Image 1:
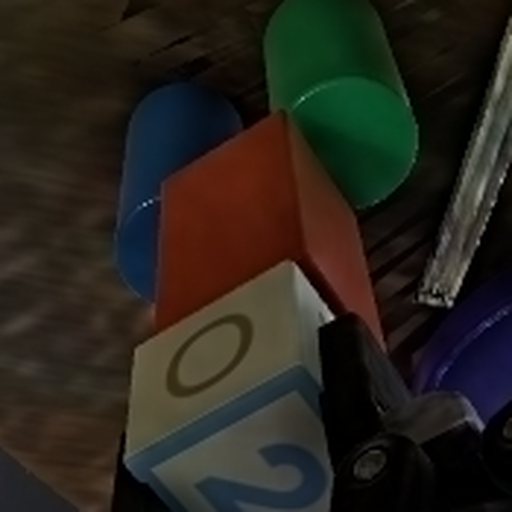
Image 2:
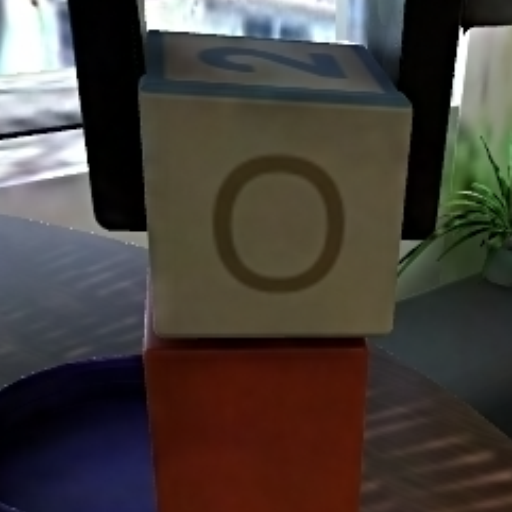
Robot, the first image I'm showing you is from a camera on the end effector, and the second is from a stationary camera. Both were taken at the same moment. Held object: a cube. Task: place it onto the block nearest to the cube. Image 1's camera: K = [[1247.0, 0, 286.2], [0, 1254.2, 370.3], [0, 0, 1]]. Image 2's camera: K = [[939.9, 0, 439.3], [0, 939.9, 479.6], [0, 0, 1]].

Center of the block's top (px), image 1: (274, 359)
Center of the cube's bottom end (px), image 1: (261, 367)
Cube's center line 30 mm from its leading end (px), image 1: (268, 484)
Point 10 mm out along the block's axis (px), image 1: (277, 394)
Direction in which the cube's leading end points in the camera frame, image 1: [-0.05, -0.56, 0.82]
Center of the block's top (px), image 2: (252, 301)
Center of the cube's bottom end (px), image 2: (266, 291)
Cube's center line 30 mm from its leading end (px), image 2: (268, 65)
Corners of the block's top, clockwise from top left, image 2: (146, 259), (341, 261), (372, 348), (141, 351)
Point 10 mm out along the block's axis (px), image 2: (251, 234)
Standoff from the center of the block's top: 2.0 mm
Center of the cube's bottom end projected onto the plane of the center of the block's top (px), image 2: (266, 304)
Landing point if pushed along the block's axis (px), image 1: (261, 360)

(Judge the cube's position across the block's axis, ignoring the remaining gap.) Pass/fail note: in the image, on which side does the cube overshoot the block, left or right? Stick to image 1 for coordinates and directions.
Left

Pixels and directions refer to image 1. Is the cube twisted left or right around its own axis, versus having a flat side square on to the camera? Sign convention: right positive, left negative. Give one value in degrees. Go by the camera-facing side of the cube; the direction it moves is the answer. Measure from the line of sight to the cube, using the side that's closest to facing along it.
-30.4

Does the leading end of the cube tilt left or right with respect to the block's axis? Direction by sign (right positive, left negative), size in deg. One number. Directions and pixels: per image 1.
0.6
